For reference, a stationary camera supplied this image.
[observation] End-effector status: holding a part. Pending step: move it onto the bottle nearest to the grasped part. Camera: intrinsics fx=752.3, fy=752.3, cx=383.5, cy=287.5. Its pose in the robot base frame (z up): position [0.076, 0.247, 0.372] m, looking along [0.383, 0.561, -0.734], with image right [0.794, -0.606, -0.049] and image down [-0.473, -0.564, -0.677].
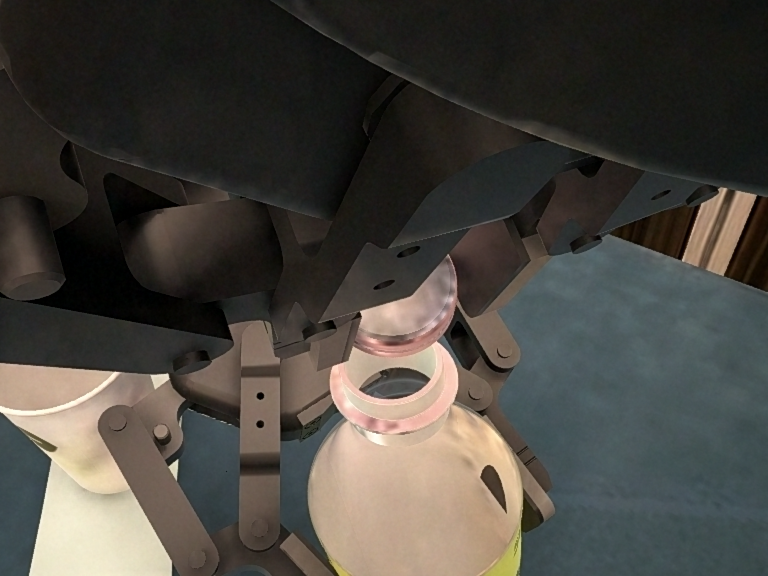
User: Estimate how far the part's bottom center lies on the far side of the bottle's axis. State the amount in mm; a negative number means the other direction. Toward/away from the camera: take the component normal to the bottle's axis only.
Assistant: -0.4
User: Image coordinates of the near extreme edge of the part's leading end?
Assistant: (390, 358)
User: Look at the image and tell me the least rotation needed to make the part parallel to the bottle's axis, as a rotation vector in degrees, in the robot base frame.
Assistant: [-21, 6, 0]
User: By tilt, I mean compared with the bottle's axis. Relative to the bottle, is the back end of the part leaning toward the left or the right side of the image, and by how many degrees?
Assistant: Toward the right side, 7 degrees
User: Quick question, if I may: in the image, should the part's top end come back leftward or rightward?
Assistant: It should come back 7° leftward.
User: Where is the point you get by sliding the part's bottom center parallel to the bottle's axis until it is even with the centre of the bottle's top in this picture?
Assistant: (393, 361)
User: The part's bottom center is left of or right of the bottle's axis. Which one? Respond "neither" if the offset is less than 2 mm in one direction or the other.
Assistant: neither
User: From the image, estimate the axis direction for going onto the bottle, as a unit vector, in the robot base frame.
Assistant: [0.00, 0.00, -1.00]
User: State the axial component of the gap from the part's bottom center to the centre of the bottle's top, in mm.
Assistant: 23.6
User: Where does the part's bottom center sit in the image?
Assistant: (389, 294)
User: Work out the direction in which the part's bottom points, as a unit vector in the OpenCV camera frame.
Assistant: [-0.09, 0.38, 0.92]
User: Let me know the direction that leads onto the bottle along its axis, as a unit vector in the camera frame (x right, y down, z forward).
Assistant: [0.05, 0.68, 0.73]
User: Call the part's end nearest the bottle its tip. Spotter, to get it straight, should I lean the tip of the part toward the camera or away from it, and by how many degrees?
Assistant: Toward the camera, 21°
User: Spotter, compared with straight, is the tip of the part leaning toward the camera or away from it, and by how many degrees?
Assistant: Away from the camera, 21°
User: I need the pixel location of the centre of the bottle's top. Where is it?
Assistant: (390, 360)
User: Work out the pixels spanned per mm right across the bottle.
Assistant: 4.3
